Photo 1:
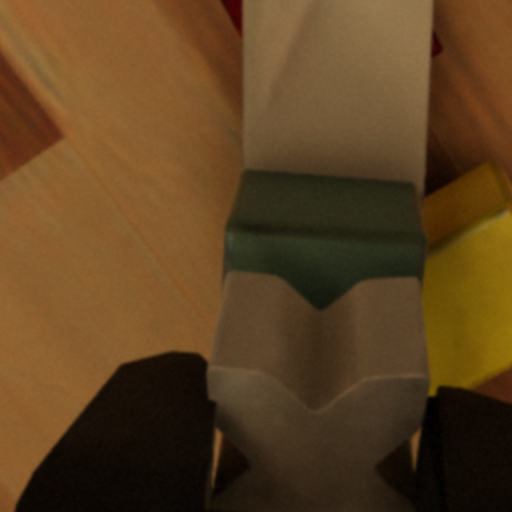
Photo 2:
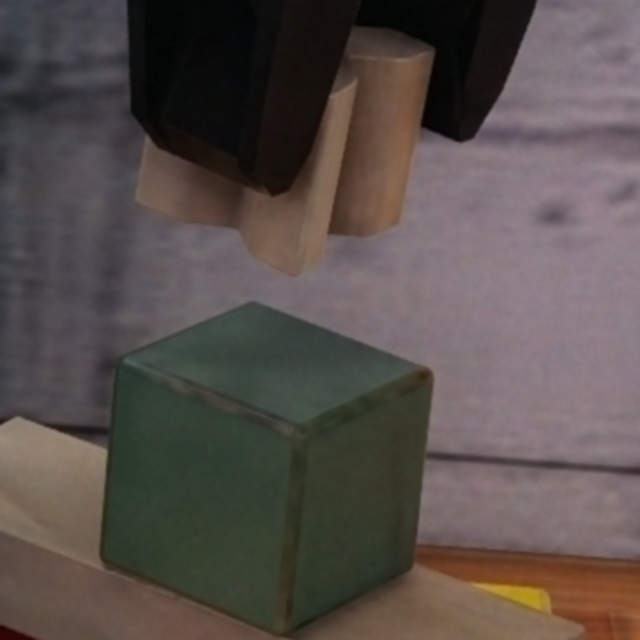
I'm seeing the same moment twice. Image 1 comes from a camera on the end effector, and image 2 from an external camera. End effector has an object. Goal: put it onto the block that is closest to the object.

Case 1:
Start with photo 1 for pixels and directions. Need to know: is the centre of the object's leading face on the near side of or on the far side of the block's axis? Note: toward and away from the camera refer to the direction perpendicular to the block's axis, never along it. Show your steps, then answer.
Photo 1: leading end at (319, 357), block at (318, 326)
Photo 2: leading end at (268, 213), block at (276, 360)
Let g be the gap along the axis, d the offset away from photo 1's camera, and s the offset to the right in photo 1
s ≈ 0.2 mm
In photo 1 it looks 4.0 mm out along the axis: 0.39 g + 0.92 d = 4.0
In photo 2 it looks 18.0 mm out along the axis: 0.92 g - 0.21 d + 0.34 s = 18.0
Solving: g = 18.7 mm, d = -3.6 mm
Answer: near side
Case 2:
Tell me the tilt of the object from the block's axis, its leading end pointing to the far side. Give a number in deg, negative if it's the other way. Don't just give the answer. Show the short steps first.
If it were straight, the object would be seen about 24° from end-on
It's seen about 30° from end-on
Its back end leans 30 - 24 = 6° to the far side, so its leading end points to the near side
Answer: -6
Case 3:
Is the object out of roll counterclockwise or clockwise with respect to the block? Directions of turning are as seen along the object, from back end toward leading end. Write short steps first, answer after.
Across its leading end, its midline runs from (225, 353) to (413, 361)
Matched to the block, that would run from (225, 350) to (413, 365)
So it's rolled about 3° counterclockwise
Answer: counterclockwise
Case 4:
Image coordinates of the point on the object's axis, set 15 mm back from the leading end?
(316, 420)
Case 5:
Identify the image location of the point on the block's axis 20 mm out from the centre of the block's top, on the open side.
(316, 386)
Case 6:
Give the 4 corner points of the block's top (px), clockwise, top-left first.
(224, 220), (429, 237), (407, 426), (213, 411)
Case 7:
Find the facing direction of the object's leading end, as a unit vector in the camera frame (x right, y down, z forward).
[0.04, -0.44, 0.90]
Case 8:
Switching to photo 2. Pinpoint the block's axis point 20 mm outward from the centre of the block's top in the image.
(292, 212)
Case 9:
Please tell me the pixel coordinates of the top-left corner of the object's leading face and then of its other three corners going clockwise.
(130, 201), (244, 151), (404, 225), (294, 279)
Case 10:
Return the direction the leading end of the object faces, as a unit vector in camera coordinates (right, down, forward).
[-0.20, 0.88, 0.44]
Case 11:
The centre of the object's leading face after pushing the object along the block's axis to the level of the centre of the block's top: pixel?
(254, 352)
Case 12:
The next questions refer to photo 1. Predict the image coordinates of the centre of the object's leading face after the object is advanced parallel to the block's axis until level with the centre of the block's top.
(320, 304)
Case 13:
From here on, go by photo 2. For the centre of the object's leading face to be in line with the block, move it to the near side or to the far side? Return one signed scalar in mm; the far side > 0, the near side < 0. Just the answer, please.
-2.0
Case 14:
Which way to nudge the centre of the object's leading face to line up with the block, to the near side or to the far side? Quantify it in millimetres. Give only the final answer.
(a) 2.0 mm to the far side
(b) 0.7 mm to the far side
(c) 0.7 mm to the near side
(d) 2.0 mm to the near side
d
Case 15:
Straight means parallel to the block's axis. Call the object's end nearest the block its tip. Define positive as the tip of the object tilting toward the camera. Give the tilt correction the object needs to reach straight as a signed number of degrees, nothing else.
4
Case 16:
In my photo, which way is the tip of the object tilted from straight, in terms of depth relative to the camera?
Away from the camera
